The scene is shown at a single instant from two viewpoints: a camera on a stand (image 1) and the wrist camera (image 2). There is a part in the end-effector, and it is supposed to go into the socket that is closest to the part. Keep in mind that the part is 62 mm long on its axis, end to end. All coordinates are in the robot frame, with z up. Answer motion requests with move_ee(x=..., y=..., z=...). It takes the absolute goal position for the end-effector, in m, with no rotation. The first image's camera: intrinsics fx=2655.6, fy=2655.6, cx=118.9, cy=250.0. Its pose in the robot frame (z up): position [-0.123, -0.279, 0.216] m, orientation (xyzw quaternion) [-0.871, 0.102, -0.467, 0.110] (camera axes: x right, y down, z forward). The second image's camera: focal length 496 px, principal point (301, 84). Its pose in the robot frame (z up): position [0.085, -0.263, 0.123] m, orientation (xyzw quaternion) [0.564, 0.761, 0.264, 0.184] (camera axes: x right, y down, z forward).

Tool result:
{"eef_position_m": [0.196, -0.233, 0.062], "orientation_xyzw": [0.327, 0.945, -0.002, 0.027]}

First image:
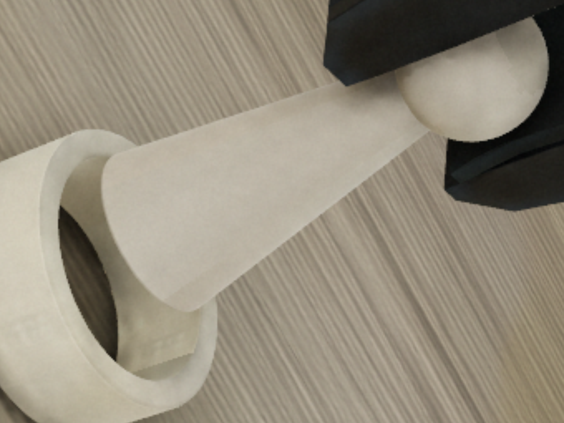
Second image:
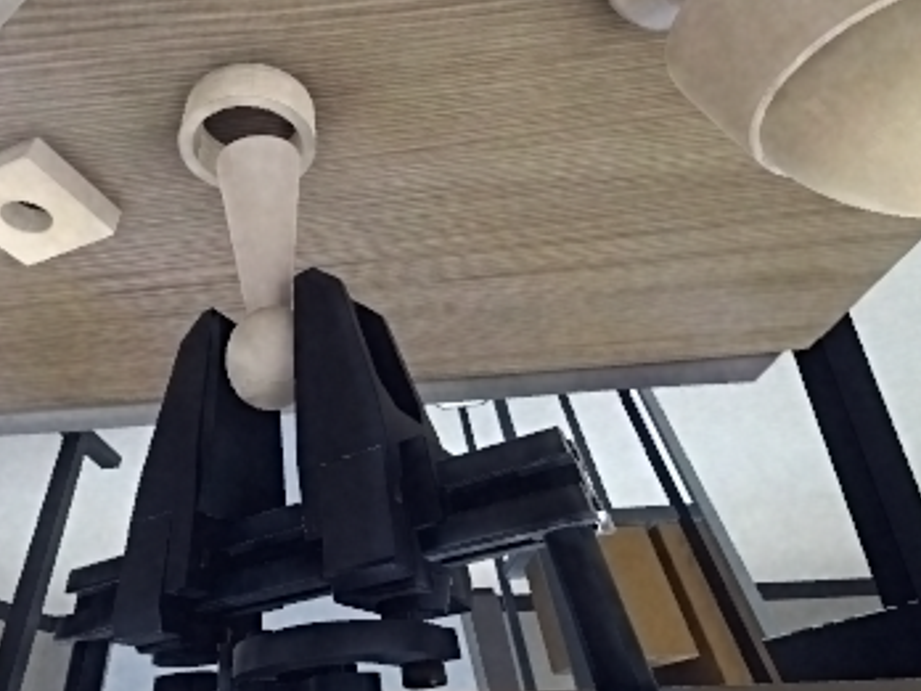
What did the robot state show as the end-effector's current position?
[0.196, -0.233, 0.062]
